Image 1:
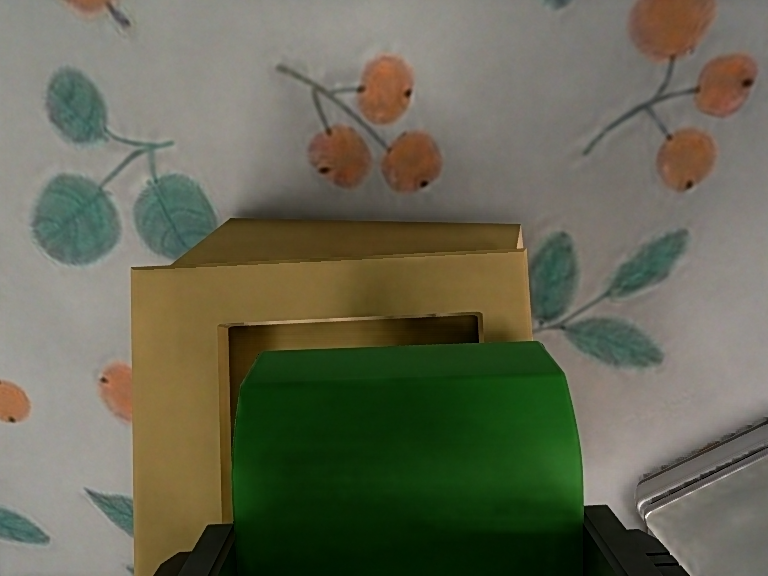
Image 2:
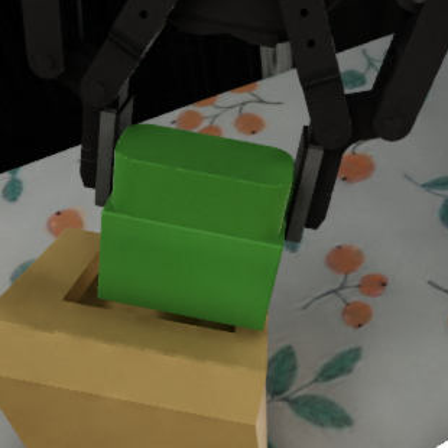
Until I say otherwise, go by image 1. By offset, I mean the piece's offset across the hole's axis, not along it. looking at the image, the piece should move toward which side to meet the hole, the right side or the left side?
the left side
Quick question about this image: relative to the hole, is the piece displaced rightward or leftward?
It's displaced rightward.
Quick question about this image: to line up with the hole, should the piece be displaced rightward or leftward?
It should be displaced leftward.
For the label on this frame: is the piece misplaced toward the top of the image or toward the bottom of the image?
Bottom
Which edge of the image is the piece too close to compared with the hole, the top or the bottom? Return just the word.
bottom
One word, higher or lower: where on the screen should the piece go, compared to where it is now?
higher
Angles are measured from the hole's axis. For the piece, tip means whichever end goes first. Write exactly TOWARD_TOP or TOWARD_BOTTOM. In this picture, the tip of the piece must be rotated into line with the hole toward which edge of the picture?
TOWARD_BOTTOM
